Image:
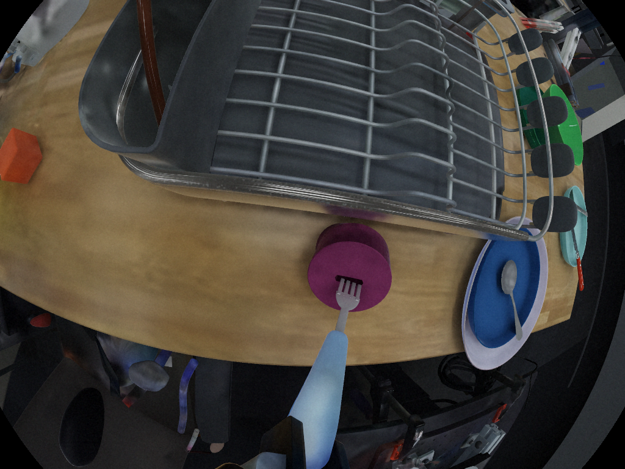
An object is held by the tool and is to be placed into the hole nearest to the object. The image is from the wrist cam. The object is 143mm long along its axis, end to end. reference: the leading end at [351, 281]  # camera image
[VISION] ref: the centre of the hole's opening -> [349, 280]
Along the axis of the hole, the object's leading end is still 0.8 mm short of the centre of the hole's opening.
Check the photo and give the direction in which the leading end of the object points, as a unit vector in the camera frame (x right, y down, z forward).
[0.26, -0.44, 0.86]

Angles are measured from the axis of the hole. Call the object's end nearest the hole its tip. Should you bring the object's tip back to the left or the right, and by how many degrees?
The left, 2°

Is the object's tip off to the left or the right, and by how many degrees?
The right, 2°

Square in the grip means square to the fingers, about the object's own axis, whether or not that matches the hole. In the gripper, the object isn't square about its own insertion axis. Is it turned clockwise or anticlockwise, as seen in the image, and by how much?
anticlockwise, 24°

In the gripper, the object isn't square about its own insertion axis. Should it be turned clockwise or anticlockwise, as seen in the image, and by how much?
clockwise, 24°

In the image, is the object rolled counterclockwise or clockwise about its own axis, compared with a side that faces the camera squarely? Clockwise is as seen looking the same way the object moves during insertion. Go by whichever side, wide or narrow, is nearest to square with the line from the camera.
Clockwise

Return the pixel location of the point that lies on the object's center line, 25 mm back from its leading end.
[346, 302]

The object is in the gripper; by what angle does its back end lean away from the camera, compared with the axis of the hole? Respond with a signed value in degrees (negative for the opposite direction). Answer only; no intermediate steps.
3

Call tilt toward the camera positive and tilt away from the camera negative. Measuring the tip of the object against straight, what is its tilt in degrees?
+3°

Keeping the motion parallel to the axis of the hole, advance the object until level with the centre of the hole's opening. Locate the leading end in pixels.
[351, 281]

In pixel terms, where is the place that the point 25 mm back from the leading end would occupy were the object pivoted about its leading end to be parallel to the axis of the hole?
[348, 301]

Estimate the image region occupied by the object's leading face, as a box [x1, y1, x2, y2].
[340, 277, 361, 286]
